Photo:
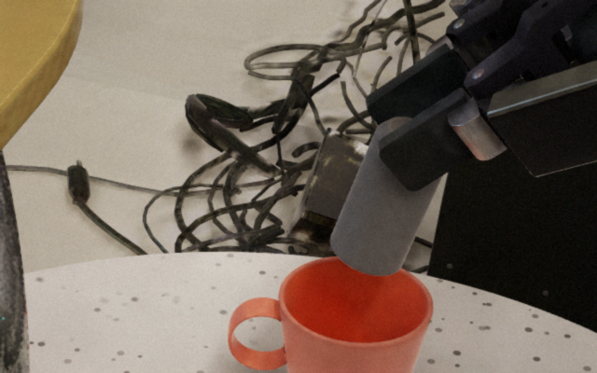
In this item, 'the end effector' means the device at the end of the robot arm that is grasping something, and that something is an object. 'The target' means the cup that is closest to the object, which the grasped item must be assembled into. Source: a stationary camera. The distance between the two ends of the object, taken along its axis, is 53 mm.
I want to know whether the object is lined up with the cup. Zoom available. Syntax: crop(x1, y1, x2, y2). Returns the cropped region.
crop(240, 93, 520, 373)
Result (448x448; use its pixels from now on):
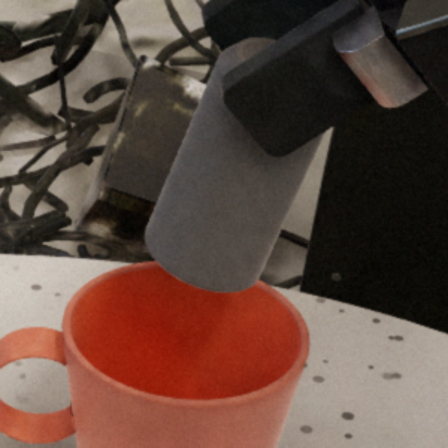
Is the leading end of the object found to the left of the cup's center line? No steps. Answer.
No
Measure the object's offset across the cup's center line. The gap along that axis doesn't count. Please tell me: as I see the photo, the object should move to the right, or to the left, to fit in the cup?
To the left
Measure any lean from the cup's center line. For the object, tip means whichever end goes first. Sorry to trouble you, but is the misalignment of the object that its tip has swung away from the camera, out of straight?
No
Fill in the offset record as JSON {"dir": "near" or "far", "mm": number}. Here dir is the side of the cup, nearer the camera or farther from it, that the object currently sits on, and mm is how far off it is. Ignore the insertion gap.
{"dir": "near", "mm": 1.8}
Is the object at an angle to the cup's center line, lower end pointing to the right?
No
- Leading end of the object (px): (199, 260)
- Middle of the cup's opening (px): (186, 328)
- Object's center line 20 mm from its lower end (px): (230, 189)
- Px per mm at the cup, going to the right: 4.3
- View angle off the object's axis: 60°
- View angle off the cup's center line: 55°
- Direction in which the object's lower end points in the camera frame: [-0.33, 0.81, 0.48]
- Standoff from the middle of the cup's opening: 2.04 cm
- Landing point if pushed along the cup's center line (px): (191, 334)
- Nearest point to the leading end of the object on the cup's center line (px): (193, 255)
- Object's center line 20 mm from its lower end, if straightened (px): (207, 185)
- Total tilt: 15°
